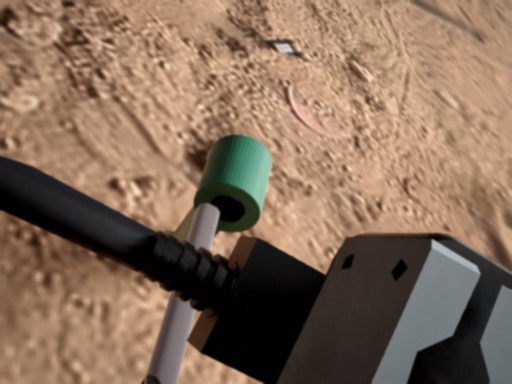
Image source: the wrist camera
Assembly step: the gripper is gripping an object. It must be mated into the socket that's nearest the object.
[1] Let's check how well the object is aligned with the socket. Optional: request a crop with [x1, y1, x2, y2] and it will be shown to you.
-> [150, 120, 270, 240]
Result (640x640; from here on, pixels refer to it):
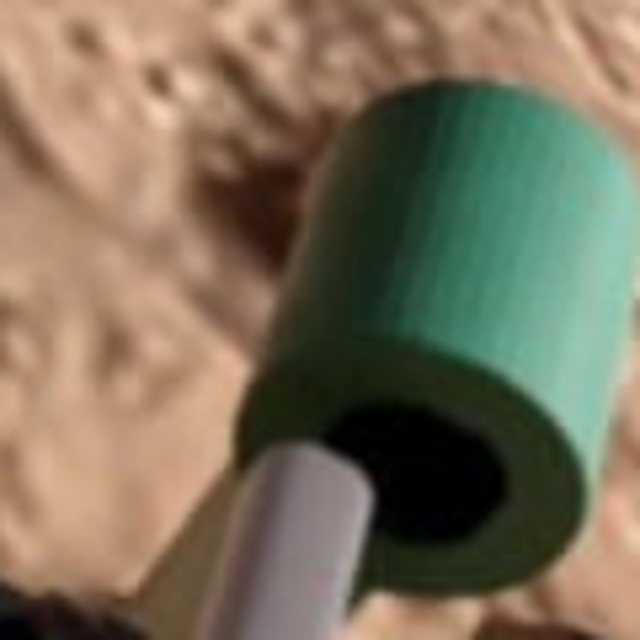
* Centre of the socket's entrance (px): (408, 476)
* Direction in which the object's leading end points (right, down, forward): [0.12, -0.64, 0.76]
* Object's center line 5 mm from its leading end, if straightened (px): (293, 537)
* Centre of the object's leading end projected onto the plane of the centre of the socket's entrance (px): (329, 422)
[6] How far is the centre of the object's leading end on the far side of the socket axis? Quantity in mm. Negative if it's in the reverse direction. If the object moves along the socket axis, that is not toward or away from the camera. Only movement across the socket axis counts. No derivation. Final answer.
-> -3.3
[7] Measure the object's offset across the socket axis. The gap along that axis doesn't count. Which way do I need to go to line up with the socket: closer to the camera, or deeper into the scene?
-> Deeper into the scene.
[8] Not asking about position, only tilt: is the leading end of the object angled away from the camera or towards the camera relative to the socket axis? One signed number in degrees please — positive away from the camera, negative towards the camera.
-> 4
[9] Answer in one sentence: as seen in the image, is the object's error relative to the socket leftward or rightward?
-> Its error is leftward.
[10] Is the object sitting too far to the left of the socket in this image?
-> Yes
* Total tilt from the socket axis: 4°
